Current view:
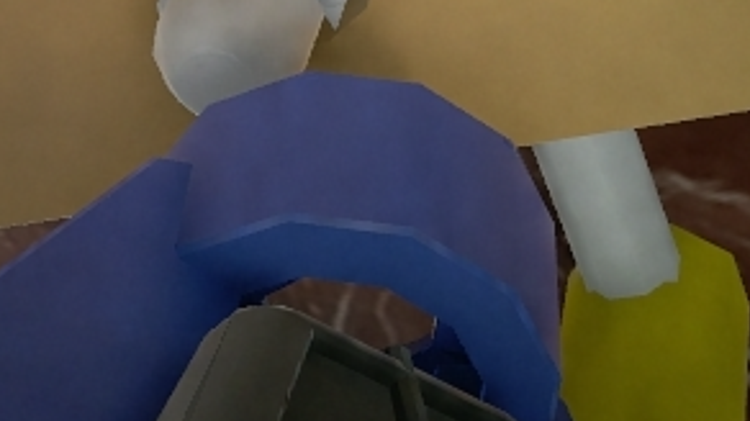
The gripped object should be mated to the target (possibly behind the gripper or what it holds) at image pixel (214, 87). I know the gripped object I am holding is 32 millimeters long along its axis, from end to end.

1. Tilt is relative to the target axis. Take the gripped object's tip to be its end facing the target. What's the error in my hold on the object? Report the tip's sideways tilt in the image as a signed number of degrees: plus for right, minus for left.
-7°
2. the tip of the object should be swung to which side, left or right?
right
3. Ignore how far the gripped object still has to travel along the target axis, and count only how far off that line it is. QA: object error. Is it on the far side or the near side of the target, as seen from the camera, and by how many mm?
Near side, 3 mm
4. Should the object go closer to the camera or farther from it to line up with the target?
Farther
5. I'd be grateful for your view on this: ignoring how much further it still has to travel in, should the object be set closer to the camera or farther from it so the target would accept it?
farther
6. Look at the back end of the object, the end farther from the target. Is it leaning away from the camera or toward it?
Toward it
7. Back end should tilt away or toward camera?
away
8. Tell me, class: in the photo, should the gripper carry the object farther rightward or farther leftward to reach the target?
It should carry it farther leftward.
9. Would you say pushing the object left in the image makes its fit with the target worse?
No
